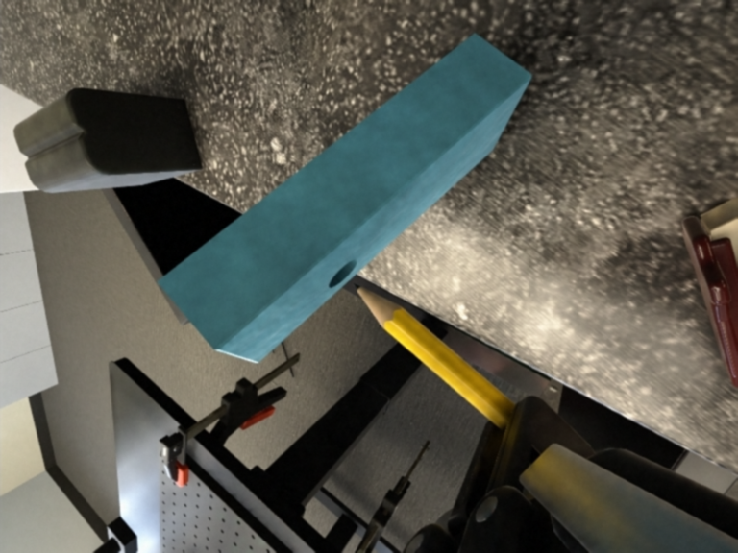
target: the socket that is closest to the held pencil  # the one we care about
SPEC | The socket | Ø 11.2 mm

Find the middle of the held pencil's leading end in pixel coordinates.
[352, 283]
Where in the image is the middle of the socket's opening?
[343, 273]
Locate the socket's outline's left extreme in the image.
[329, 287]
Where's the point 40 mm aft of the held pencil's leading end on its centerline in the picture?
[465, 379]
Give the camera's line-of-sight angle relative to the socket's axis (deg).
75°
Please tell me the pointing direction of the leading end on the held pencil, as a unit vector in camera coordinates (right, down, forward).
[-0.76, -0.65, 0.08]
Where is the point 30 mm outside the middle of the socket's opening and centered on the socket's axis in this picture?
[418, 349]
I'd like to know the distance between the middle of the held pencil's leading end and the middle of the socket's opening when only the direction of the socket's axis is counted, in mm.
4.7 mm
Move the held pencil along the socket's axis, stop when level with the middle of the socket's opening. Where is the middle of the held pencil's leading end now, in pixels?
[341, 271]
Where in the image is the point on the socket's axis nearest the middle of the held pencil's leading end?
[354, 285]
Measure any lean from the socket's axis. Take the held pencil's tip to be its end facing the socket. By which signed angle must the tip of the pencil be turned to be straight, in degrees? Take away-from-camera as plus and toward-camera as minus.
+7°
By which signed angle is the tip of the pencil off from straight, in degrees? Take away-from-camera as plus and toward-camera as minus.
-7°
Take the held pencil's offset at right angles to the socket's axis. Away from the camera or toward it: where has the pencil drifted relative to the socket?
Toward it
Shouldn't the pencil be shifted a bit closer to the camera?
No
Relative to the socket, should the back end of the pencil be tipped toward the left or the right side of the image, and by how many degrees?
Toward the left side, 4 degrees
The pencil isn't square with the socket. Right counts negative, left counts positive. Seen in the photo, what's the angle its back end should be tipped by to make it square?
4°
